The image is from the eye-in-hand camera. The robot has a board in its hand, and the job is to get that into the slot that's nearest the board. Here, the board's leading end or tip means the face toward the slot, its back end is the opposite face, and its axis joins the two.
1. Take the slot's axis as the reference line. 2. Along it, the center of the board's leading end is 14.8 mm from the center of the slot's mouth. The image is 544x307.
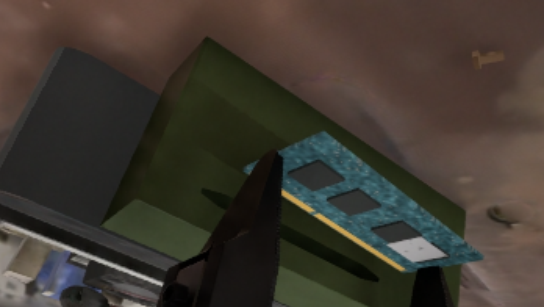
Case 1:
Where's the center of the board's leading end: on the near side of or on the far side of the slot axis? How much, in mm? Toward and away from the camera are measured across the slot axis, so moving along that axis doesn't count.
2.0 mm to the far side
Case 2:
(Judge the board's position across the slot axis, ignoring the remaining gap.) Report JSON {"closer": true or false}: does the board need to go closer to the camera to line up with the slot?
{"closer": true}
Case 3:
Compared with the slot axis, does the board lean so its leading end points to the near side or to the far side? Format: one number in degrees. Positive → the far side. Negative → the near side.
-5
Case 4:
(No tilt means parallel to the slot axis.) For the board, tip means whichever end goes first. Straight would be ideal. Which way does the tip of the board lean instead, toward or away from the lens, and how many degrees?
Toward the lens, 5°
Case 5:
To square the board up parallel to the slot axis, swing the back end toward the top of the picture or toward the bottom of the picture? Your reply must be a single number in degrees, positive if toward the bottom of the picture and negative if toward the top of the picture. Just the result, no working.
-4
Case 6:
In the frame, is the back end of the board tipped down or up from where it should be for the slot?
down
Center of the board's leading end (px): (333, 226)
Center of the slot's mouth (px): (299, 240)
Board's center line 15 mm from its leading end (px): (371, 216)
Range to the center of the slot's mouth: 16.4 cm
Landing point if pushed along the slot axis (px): (303, 237)
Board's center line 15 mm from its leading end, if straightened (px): (367, 214)
